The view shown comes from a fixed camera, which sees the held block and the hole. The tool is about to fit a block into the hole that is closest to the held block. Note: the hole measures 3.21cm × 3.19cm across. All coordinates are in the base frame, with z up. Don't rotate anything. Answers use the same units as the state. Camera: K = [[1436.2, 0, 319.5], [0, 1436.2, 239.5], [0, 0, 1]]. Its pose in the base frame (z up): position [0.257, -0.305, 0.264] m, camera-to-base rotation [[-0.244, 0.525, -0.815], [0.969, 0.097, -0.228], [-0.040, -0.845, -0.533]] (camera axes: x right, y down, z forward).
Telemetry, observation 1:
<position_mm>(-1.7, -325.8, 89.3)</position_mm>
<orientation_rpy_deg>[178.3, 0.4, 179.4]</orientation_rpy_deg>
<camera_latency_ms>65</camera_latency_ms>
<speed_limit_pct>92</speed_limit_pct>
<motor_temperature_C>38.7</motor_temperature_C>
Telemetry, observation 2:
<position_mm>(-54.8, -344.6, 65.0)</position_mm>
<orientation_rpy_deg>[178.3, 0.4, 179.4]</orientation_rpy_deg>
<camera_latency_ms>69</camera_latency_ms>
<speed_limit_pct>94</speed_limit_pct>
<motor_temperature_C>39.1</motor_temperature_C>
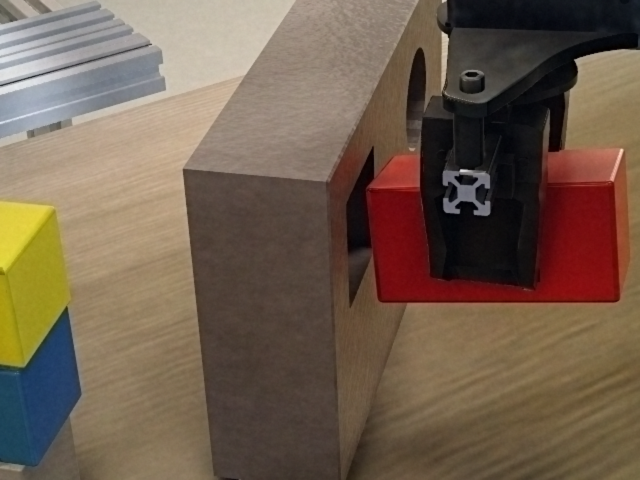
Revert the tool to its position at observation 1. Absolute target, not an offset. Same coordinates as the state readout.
(-1.7, -325.8, 89.3)
